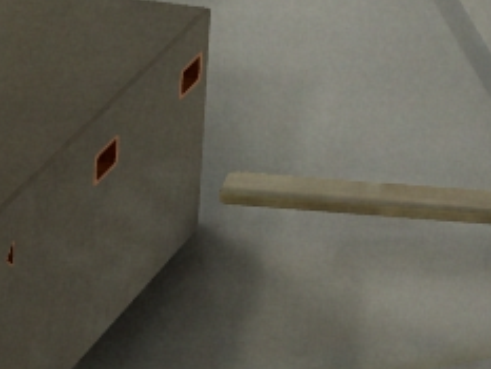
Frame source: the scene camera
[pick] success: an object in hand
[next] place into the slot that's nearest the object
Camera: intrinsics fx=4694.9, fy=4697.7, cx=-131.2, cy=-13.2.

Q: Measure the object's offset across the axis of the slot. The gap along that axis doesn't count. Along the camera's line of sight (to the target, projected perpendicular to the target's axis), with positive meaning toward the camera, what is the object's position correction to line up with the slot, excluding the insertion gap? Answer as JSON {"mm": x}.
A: {"mm": 9.6}
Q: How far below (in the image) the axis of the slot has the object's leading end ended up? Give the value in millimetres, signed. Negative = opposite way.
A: +1.0
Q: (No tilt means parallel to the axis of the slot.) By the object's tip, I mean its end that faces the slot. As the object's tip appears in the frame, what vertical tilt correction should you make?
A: Tip tilted up
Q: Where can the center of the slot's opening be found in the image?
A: [106, 160]
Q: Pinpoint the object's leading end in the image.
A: [224, 187]
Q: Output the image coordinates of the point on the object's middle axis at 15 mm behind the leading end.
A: [377, 198]
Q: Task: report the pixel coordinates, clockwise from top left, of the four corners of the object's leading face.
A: [229, 170], [230, 181], [218, 205], [218, 193]
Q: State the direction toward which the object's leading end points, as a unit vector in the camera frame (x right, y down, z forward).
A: [-0.96, -0.06, 0.28]
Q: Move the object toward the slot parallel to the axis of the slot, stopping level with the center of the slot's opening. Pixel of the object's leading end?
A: [129, 174]
